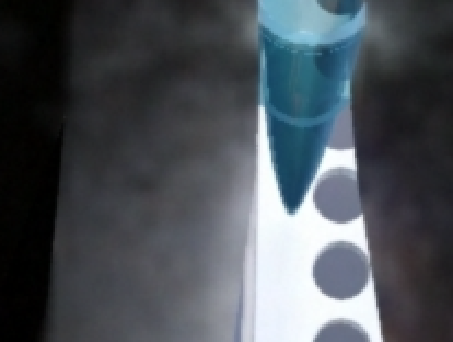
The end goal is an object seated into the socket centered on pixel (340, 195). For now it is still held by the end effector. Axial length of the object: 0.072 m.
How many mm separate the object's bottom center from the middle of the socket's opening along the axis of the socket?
Can't tell exactly when looking along the axis: probably 0 to 13 mm. A side view would settle it.
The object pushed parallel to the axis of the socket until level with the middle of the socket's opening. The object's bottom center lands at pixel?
(291, 215)
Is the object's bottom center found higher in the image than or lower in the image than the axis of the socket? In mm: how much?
Lower, 3 mm
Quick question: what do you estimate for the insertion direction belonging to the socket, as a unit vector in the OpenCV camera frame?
[-0.01, 0.34, 0.94]
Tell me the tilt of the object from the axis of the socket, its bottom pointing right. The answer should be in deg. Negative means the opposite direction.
-1.1
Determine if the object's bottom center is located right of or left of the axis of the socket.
Left
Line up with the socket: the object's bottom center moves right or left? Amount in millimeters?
Right, 7 mm
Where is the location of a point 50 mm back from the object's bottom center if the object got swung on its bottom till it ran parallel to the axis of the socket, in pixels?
(292, 87)
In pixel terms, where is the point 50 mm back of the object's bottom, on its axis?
(302, 87)
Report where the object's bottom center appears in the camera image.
(291, 210)
